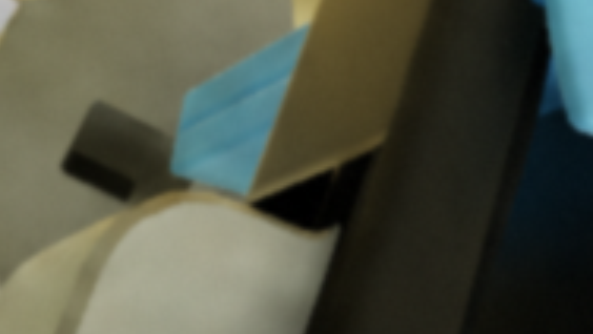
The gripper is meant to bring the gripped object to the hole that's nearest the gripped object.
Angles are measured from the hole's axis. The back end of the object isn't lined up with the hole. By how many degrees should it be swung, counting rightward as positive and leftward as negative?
-9°

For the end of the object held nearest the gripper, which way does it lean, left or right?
right

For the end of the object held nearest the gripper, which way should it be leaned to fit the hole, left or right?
left

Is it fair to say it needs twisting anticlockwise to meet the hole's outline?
No

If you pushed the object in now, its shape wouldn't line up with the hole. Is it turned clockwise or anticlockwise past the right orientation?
It's turned anticlockwise past it.

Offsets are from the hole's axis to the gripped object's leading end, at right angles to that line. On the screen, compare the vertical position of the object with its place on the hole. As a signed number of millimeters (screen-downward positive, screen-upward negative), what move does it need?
-1 mm

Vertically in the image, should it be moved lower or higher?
Higher

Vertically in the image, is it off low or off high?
Low

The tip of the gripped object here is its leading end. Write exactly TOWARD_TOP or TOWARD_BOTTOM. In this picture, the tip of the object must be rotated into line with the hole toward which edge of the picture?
TOWARD_TOP

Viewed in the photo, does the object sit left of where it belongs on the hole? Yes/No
No

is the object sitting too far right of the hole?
yes

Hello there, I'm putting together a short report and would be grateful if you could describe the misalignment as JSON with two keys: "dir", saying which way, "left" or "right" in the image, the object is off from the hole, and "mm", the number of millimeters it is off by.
{"dir": "right", "mm": 5}
